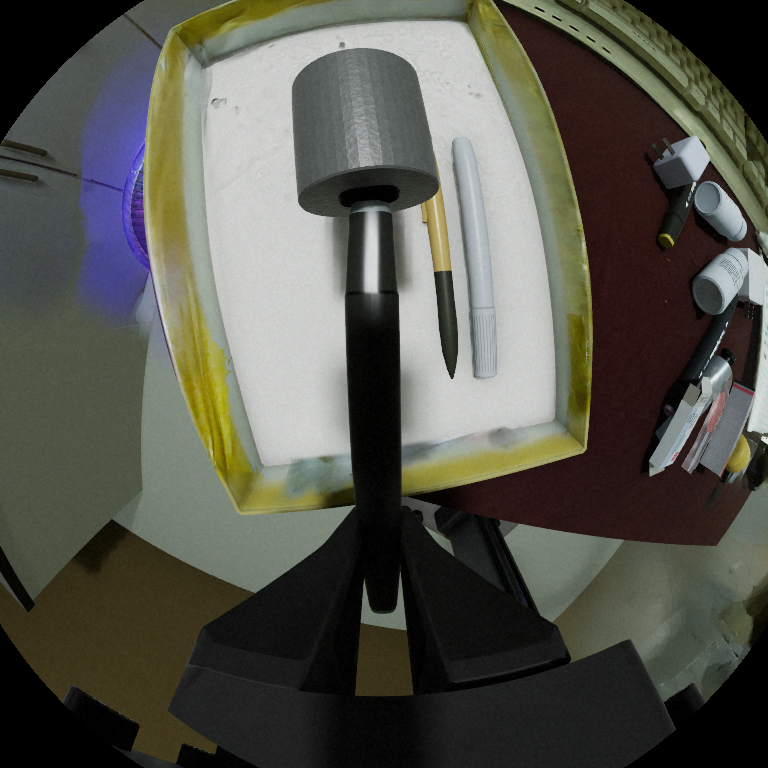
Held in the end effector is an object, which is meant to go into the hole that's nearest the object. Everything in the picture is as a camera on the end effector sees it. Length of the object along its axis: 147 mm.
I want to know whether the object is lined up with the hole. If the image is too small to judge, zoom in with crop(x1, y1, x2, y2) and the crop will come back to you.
crop(250, 100, 540, 390)
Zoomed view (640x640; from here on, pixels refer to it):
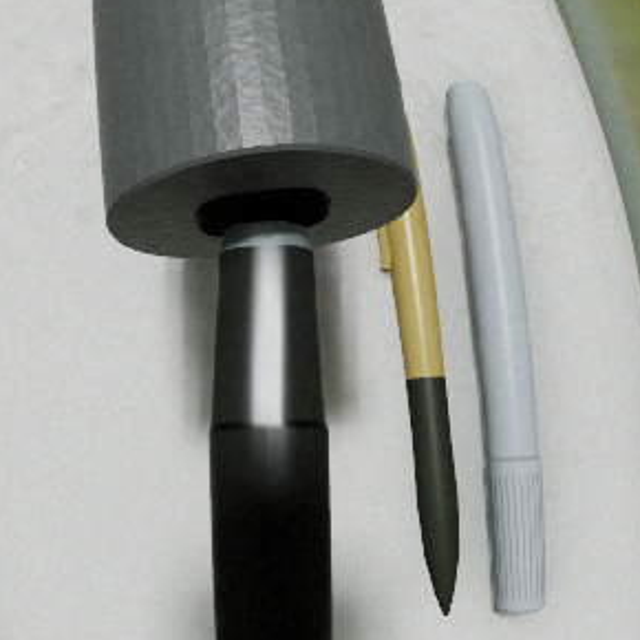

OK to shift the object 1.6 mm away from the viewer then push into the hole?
No. That move goes the wrong way. Swing the object's rear end 6 degrees to the right, pivoting on its leading end. Move the object 1.6 mm toward the viewer. Then slide it straight in.

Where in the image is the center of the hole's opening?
[263, 213]

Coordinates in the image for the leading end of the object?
[266, 234]

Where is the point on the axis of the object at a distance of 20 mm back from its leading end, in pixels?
[269, 385]

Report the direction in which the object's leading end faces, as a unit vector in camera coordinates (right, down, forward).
[-0.02, -0.97, -0.23]

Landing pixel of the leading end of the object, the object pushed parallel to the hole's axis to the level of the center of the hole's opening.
[264, 218]

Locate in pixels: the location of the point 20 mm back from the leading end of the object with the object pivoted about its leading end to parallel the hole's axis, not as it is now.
[284, 384]
